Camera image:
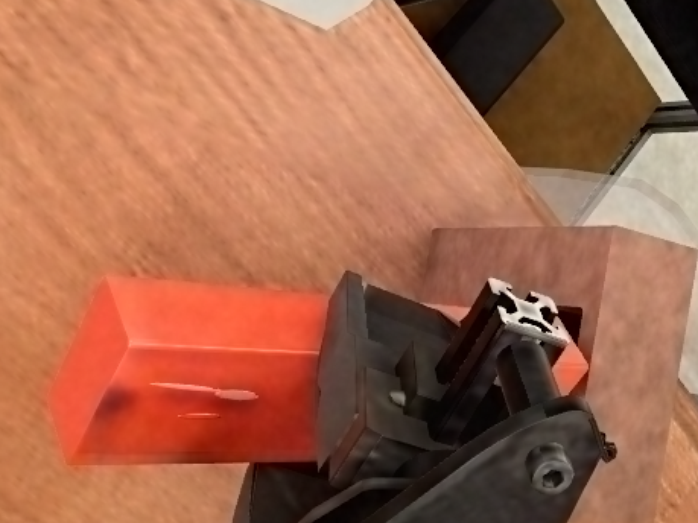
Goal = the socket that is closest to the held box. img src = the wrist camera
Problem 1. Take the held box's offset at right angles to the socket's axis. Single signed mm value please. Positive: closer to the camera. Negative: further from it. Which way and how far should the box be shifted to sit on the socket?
-2.1
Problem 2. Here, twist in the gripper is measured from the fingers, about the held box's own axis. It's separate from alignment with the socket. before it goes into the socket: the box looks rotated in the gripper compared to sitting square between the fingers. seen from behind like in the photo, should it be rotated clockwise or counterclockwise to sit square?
counterclockwise
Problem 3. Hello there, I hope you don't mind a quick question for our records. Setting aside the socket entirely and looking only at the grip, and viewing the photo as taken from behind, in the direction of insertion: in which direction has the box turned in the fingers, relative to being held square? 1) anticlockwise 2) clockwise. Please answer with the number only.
2
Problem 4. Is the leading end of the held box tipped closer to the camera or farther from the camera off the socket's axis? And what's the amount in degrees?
farther, 6°
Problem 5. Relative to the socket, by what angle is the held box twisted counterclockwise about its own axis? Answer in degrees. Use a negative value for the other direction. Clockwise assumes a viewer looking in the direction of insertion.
-42
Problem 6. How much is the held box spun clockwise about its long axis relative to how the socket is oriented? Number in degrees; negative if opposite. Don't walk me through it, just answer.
42
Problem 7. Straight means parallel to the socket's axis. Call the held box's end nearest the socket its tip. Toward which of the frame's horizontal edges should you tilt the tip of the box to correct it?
Toward the bottom edge
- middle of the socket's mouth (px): [543, 379]
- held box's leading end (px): [538, 387]
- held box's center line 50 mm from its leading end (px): [330, 378]
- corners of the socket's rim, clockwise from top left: [529, 303], [583, 307], [557, 461], [504, 448]
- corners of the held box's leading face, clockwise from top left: [559, 313], [594, 367], [517, 459], [487, 406]
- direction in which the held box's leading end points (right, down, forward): [0.75, 0.05, 0.66]
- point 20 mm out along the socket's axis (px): [463, 366]
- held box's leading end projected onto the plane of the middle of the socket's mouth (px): [548, 389]
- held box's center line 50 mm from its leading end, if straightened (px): [318, 350]
